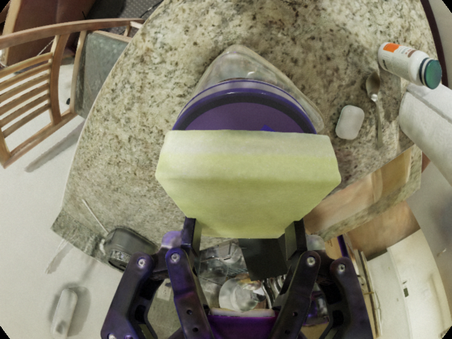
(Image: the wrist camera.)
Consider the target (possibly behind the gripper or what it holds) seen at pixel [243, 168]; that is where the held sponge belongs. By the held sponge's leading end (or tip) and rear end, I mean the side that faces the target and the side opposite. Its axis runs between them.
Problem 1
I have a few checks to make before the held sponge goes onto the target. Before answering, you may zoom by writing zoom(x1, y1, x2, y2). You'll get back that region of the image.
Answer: zoom(120, 30, 390, 300)
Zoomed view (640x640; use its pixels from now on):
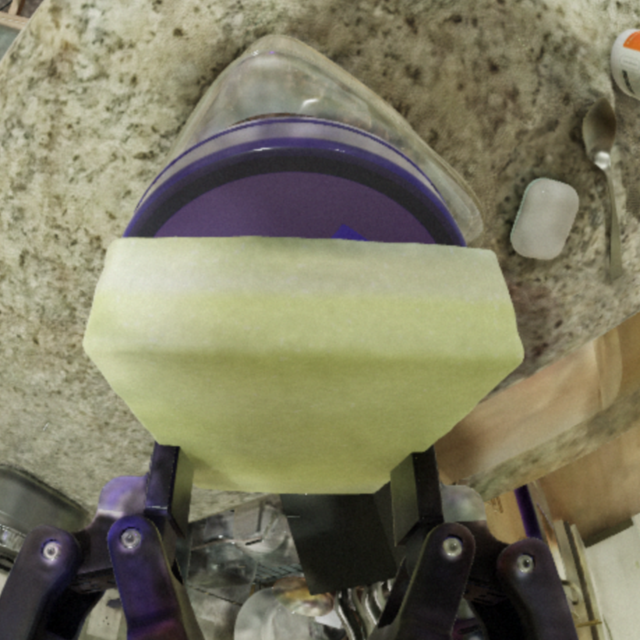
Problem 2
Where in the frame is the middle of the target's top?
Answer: (292, 328)
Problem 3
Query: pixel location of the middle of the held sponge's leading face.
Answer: (294, 380)
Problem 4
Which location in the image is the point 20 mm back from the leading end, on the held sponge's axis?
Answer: (293, 451)
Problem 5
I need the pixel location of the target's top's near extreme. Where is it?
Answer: (289, 144)
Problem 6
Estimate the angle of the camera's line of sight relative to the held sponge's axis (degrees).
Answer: 66°
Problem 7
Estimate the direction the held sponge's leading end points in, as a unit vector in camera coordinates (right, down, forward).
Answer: [0.06, -0.86, 0.50]
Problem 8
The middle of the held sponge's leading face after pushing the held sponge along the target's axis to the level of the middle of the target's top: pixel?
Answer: (294, 332)
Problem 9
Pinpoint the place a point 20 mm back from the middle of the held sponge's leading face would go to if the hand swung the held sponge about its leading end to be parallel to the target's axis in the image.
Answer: (294, 440)
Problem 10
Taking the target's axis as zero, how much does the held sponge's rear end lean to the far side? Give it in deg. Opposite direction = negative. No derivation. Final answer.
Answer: 20
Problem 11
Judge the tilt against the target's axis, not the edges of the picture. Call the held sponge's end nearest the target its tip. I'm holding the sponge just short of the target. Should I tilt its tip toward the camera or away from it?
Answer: Away from the camera.
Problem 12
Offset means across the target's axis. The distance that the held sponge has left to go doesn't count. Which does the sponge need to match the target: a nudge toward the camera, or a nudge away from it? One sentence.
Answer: It needs a nudge toward the camera.
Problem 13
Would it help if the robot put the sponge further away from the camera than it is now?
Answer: No
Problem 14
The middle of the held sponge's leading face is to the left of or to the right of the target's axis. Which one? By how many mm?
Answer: right, 0.4 mm
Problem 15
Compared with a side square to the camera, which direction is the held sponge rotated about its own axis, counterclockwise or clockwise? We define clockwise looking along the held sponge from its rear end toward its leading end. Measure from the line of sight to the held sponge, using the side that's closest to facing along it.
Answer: clockwise
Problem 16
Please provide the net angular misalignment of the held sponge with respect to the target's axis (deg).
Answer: 20°
